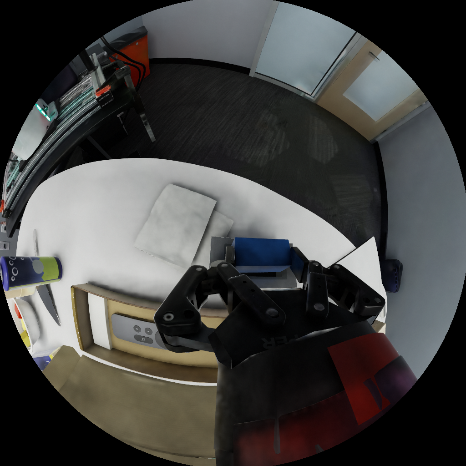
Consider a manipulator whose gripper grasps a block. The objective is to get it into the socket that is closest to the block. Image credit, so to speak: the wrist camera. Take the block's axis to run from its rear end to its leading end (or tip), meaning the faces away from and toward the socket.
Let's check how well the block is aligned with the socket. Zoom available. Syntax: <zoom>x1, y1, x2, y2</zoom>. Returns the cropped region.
<zoom>190, 200, 310, 320</zoom>
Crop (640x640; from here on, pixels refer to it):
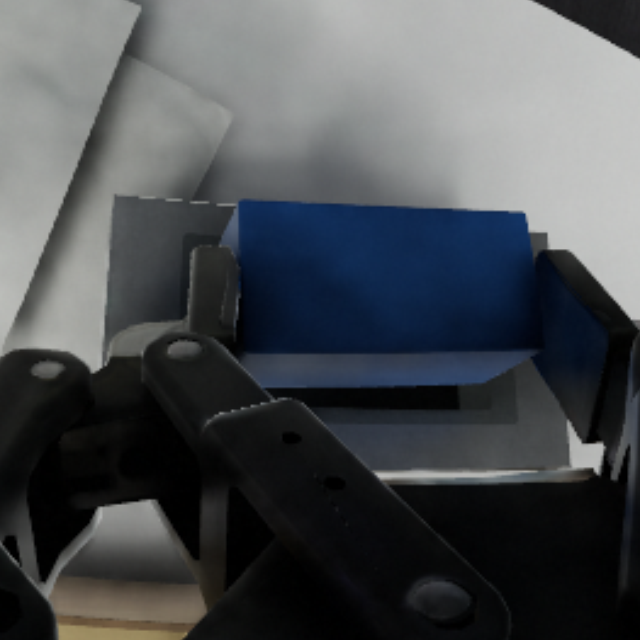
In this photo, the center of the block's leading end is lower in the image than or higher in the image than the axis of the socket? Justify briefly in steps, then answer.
Leading end at [351, 321], socket at [355, 332]
Gap along the axis ≈ 2.8 mm
Pushed straight in, it lands at [347, 325]
Its miss has a component of 7.2 px toward the top of the picture
Scale that way ≈ 4.46 px/mm
Offset = 7.2 / 4.46 = 1.6 mm
Answer: higher
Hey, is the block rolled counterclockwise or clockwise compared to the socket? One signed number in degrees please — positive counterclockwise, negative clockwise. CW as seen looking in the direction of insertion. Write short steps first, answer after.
Across its leading end, its midline runs from [346, 258] to [356, 387]
Matched to the socket, that would run from [349, 258] to [353, 387]
So it's rolled about 3° counterclockwise
Answer: 3
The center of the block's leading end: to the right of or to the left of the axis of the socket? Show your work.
Leading end at [351, 321], socket at [355, 332]
Gap along the axis ≈ 2.8 mm
Pushed straight in, it lands at [347, 325]
Its miss has a component of 7.3 px left
Scale that way ≈ 4.42 px/mm
Offset = 7.3 / 4.42 = 1.7 mm
Answer: left
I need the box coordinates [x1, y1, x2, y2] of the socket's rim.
[206, 249, 492, 410]
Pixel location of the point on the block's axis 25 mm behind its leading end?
[393, 283]
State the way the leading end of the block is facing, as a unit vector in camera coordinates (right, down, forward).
[-0.18, 0.43, 0.88]
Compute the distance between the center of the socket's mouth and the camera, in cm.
18.8 cm
